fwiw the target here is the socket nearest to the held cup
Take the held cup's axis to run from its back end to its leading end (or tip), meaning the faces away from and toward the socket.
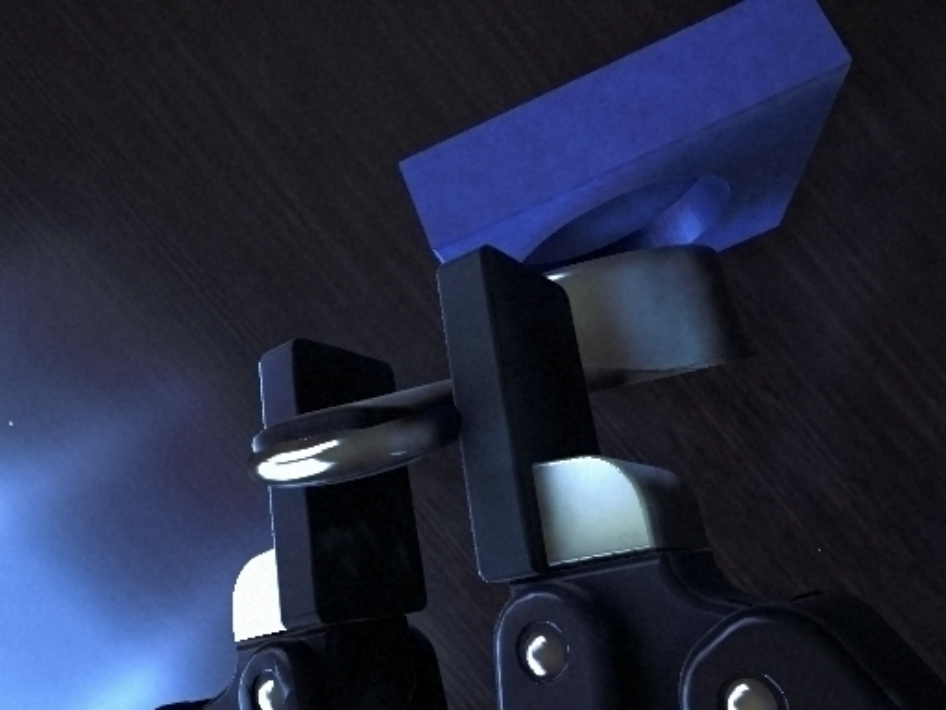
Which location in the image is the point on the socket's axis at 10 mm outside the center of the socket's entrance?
[636, 280]
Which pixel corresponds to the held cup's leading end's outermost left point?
[480, 304]
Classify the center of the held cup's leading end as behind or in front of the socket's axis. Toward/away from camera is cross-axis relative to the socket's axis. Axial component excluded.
In front
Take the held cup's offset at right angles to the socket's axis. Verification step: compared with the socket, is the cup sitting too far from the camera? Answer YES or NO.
NO
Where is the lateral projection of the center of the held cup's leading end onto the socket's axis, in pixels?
[635, 278]
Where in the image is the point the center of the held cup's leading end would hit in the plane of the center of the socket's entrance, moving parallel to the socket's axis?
[577, 240]
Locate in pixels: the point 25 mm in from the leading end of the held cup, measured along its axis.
[618, 387]
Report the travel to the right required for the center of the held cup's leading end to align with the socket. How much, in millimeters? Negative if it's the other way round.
8.4
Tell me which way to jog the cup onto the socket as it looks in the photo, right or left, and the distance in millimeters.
Right, 8.4 millimeters
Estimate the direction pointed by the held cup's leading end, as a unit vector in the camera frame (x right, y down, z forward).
[-0.21, -0.98, 0.07]
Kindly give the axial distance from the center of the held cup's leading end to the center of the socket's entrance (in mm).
9.3 mm
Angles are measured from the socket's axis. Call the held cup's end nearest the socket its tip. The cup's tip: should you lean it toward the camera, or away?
away
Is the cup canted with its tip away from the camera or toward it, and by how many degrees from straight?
Tip toward the camera, 10°
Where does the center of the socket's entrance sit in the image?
[619, 245]
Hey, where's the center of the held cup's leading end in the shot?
[593, 276]
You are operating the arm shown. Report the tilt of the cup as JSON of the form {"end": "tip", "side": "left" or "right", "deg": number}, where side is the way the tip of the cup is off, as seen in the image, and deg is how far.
{"end": "tip", "side": "right", "deg": 12}
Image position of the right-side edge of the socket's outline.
[730, 192]
